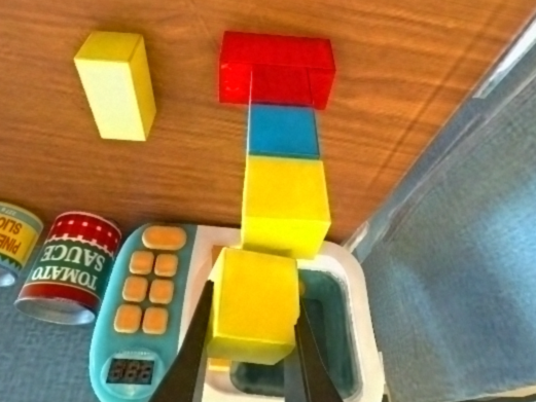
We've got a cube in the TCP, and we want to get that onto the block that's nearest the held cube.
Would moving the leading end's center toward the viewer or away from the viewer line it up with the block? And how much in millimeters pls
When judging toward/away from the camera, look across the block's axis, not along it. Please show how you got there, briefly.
Leading end at (250, 267), block at (282, 241)
Gap along the axis ≈ 3.3 mm
Pushed straight on, it lands at (251, 259)
Its miss has a component of 19.5 px away from the viewer
Scale that way ≈ 1.21 px/mm
Offset = 19.5 / 1.21 = 16.1 mm
Answer: toward, 16.1 mm
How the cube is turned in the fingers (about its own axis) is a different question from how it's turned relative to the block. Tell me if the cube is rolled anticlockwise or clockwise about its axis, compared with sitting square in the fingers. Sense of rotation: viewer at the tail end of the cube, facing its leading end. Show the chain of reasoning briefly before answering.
Across its leading end, its midline runs from (215, 262) to (285, 273)
Square in the fingers, that would run from (214, 265) to (286, 270)
So it's rolled about 12° clockwise
Answer: clockwise
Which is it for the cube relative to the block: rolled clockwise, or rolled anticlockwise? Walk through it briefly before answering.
Across its leading end, its midline runs from (215, 262) to (285, 273)
Matched to the block, that would run from (214, 265) to (287, 270)
So it's rolled about 12° clockwise
Answer: clockwise
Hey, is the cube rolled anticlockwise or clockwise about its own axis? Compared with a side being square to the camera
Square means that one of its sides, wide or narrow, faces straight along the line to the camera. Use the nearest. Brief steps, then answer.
Across its leading end, its midline runs from (215, 262) to (285, 273)
Square to the camera, that would run from (214, 266) to (287, 269)
So it's rolled about 15° clockwise
Answer: clockwise
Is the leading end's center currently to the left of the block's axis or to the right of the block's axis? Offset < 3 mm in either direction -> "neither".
left
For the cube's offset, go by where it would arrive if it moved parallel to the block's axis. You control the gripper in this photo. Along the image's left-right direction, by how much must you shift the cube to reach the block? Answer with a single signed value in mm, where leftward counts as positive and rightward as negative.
-11.9 mm
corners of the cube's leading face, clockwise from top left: (223, 245), (298, 258), (273, 286), (207, 276)
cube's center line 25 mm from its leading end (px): (247, 338)
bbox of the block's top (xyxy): [238, 217, 332, 261]
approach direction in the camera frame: [0.04, -0.71, 0.71]
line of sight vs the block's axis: 62 degrees
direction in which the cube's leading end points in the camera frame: [0.04, -0.71, 0.70]
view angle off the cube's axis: 67 degrees
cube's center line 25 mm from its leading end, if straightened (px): (247, 337)
